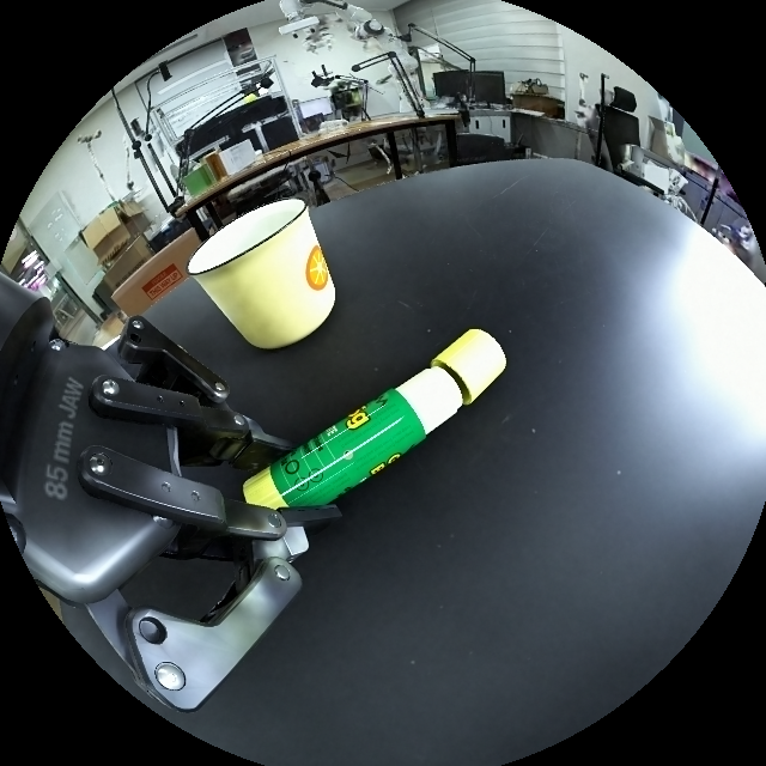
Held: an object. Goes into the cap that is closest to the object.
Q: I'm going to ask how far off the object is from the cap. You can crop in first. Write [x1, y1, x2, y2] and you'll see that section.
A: [270, 250, 560, 540]
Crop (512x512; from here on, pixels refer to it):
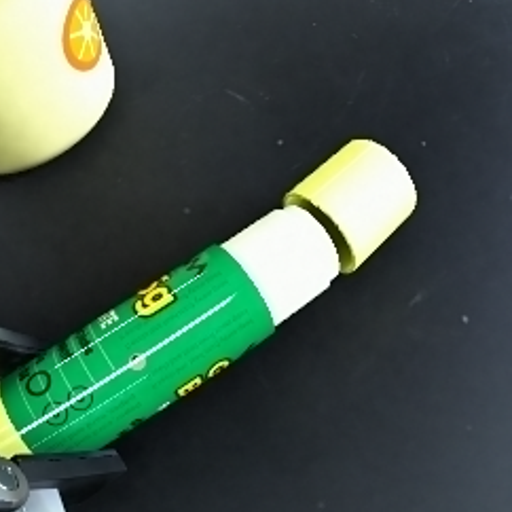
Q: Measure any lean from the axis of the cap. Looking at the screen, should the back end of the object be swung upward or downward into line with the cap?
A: downward
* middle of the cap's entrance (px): x=317, y=234
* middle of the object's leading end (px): x=311, y=241
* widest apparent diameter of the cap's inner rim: 93 px
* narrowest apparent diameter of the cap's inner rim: 36 px
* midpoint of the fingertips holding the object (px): x=69, y=423
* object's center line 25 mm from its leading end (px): x=242, y=289
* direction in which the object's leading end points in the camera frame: [0.82, -0.52, 0.22]
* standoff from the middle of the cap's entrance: 4 mm
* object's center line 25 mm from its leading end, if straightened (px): x=248, y=296
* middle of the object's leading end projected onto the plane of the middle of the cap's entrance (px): x=320, y=233
